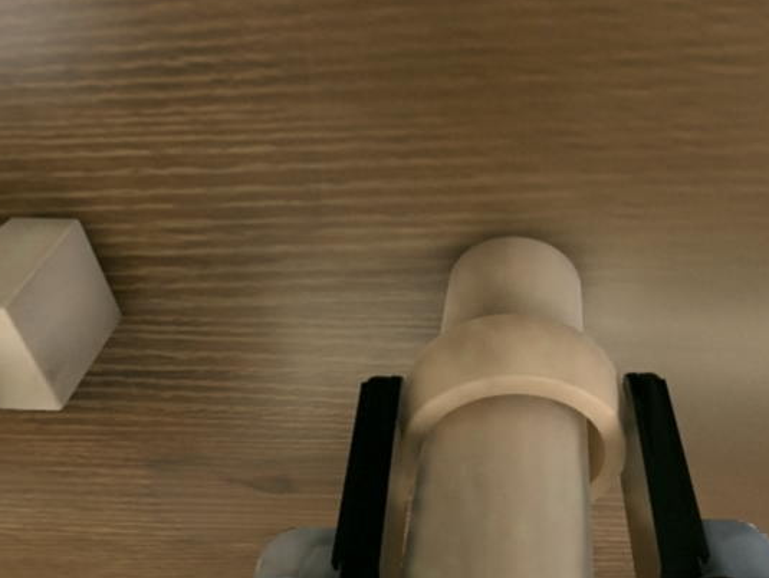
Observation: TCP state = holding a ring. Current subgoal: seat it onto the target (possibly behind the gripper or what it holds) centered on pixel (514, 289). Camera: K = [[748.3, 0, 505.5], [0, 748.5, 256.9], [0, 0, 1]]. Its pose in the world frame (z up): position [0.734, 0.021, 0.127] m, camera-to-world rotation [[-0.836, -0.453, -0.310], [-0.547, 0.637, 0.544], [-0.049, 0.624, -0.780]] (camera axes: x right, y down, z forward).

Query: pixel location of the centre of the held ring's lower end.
x=511, y=391

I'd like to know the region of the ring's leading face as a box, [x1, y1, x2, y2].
[405, 310, 616, 459]

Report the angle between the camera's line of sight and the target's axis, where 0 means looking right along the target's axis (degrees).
41 degrees

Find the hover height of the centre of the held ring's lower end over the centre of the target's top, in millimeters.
29 mm

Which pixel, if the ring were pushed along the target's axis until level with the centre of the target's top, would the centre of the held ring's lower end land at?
x=517, y=290

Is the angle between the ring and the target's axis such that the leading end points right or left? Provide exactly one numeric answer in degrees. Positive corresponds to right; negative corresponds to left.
-4

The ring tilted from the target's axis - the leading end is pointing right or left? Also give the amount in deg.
Left, 4 degrees

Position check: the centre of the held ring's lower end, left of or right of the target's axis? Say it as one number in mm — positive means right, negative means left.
1

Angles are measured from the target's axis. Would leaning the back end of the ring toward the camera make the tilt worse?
Yes

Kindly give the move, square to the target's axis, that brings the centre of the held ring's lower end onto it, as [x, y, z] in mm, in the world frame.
[0.6, 0.0, 0.0]

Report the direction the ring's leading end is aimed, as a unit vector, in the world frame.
[0.03, 0.07, -1.00]
